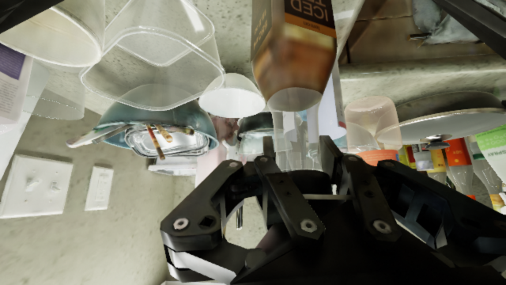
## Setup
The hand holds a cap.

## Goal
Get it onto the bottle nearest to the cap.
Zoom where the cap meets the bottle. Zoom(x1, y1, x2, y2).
zoom(250, 120, 360, 230)
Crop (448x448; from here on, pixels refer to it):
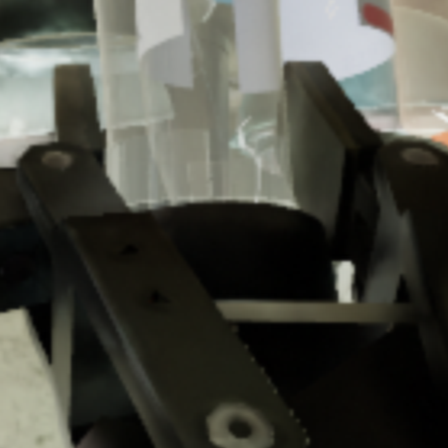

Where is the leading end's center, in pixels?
(204, 241)

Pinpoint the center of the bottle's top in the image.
(199, 209)

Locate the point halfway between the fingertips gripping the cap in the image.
(181, 107)

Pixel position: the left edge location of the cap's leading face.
(88, 249)

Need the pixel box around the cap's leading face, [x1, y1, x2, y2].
[89, 200, 325, 274]

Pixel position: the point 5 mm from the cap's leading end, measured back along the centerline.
(207, 269)

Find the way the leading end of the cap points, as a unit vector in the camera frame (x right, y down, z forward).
[0.00, -0.88, 0.47]

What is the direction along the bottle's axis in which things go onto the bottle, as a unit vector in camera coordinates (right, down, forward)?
[-0.01, -0.97, 0.26]

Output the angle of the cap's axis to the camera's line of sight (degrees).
73°

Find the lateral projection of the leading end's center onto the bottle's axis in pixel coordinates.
(202, 247)

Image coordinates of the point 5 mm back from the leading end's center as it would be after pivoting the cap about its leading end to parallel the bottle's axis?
(206, 270)

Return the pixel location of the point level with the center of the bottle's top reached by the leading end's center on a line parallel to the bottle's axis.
(202, 200)

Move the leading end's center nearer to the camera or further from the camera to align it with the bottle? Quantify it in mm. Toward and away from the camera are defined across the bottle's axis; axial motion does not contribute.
Unclear from this view: somewhere between 4.0 mm nearer and 18.0 mm further. I'd look again from closer, or from another side.

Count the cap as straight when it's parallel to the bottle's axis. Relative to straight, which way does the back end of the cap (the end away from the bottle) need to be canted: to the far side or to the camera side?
Far side

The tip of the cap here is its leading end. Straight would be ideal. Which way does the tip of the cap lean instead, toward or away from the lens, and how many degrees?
Away from the lens, 13°

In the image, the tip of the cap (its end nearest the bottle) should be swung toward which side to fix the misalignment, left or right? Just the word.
right
